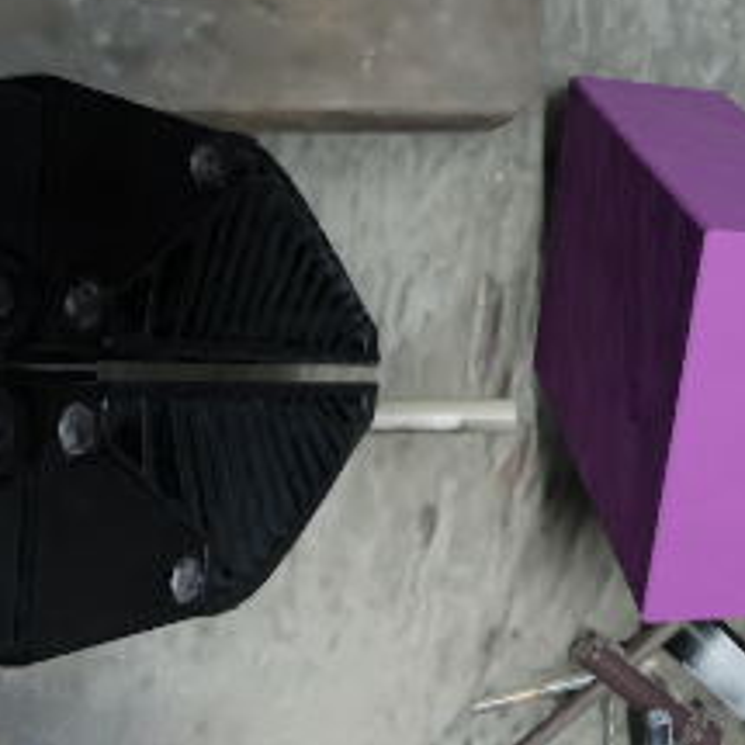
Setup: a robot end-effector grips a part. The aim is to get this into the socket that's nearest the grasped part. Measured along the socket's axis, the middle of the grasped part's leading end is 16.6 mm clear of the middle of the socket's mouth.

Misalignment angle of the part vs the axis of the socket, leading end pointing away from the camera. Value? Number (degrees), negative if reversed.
-11
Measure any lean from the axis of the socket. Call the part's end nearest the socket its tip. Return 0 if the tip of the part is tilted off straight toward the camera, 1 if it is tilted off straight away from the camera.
0
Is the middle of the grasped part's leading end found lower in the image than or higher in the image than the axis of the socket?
Lower
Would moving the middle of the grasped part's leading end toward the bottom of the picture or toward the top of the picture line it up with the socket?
Up
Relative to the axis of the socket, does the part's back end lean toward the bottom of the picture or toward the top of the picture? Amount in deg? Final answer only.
1° down
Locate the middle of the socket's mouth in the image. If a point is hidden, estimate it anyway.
(633,400)
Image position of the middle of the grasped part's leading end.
(515,415)
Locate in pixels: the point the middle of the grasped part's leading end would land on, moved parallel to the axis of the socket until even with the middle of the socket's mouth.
(633,416)
